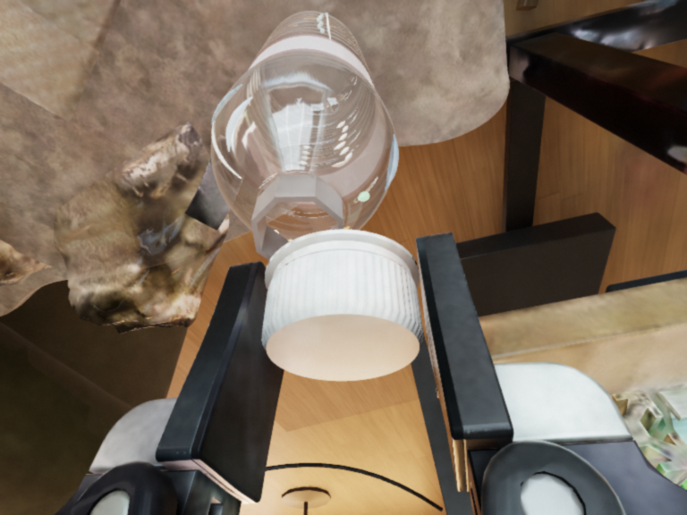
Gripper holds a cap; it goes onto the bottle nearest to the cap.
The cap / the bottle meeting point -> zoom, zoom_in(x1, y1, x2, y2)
zoom_in(160, 120, 450, 410)
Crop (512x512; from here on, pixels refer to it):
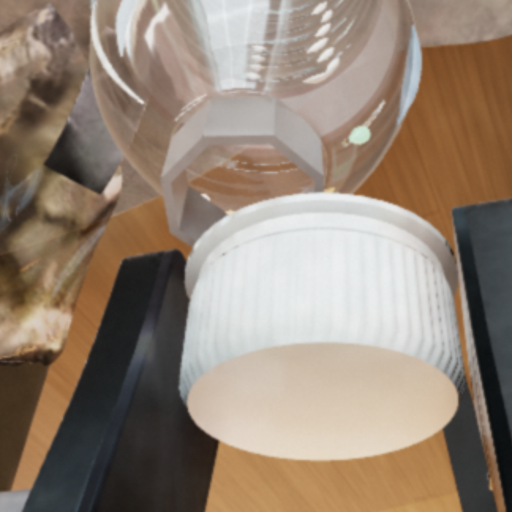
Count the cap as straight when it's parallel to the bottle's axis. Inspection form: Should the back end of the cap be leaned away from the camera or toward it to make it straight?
The back end should be leaned 12° toward the camera.
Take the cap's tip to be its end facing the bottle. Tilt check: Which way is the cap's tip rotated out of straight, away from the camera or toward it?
The tip is rotated 12° toward the camera.
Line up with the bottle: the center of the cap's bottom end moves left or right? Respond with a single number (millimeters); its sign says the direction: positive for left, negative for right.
+10.0
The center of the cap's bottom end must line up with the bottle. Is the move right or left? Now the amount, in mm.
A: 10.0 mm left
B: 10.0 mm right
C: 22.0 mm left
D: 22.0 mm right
A
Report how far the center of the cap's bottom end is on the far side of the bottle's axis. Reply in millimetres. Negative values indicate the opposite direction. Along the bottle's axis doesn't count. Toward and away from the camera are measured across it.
-5.1
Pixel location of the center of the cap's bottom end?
(321, 282)
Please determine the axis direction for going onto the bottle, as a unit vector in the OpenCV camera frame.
[-0.04, -0.62, 0.78]
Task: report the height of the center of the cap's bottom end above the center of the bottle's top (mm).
22.1
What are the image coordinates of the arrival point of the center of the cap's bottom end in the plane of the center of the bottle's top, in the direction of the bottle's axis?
(315, 177)
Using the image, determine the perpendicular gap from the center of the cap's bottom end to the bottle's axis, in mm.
11.2
